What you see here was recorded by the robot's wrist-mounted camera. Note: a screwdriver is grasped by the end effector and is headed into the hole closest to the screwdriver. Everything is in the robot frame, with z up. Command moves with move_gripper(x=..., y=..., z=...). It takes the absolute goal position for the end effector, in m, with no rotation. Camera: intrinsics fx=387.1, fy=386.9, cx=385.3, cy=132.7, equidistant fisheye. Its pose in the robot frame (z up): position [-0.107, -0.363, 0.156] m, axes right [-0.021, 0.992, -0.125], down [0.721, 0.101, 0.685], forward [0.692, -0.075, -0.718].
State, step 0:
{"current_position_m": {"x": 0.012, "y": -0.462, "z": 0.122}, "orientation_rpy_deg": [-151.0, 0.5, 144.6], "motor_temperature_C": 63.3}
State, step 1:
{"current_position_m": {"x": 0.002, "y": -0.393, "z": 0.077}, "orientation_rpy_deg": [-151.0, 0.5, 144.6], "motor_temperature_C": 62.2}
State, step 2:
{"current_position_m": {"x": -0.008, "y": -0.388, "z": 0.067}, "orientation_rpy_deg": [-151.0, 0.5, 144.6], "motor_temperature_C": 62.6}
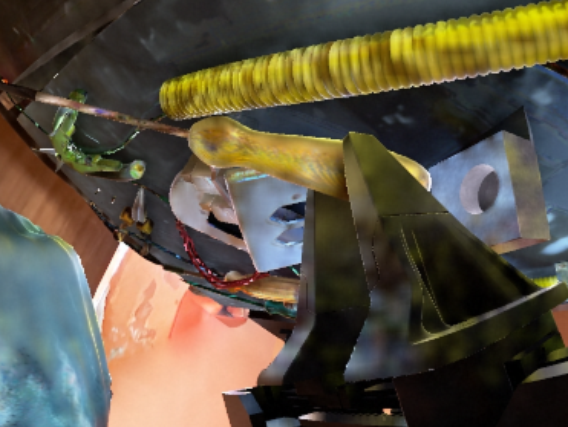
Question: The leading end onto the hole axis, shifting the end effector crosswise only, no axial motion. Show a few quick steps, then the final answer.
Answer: Now at {"x": -0.008, "y": -0.388, "z": 0.067}
Move by {"x": -0.004, "y": 0.002, "z": -0.001}
x: -0.008 - 0.004 = -0.012
y: -0.388 + 0.002 = -0.386
z: 0.067 - 0.001 = 0.066
=> move_gripper(x=-0.012, y=-0.386, z=0.066)
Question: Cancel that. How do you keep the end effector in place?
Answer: move_gripper(x=-0.008, y=-0.388, z=0.067)
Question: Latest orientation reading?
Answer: [-151.0, 0.5, 144.6]
